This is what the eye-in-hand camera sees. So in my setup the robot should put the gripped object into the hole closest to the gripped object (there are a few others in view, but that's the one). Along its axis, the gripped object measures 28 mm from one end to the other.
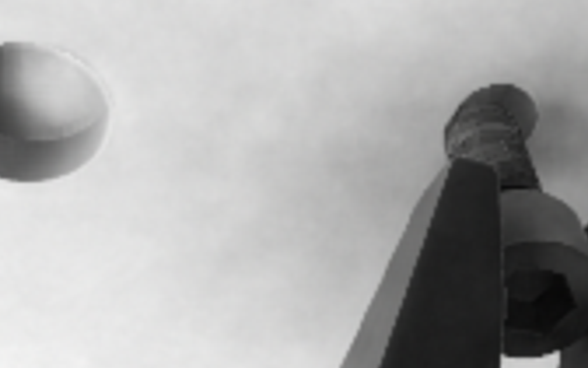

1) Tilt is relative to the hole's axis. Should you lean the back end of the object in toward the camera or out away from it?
away
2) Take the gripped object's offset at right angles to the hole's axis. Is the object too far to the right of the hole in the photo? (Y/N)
N
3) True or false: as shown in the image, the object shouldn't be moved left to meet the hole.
True
